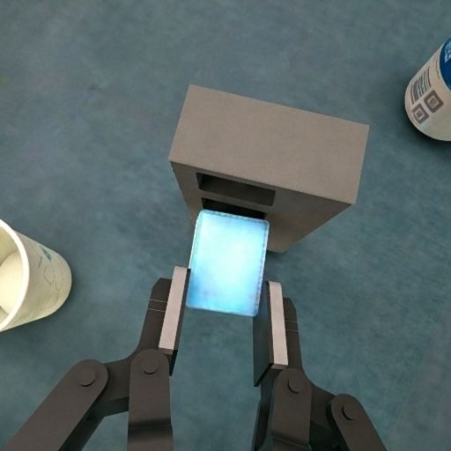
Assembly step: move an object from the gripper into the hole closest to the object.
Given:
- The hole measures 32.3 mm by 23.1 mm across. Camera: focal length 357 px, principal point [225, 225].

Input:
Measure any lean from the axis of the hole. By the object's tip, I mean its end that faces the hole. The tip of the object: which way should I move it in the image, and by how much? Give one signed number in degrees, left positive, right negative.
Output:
-5°
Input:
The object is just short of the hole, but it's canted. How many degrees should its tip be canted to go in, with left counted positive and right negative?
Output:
-5°
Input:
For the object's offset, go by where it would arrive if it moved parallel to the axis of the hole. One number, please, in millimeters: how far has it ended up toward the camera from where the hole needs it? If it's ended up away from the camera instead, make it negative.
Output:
+8.4 mm
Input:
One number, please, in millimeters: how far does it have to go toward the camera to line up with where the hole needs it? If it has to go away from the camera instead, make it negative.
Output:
-8.4 mm
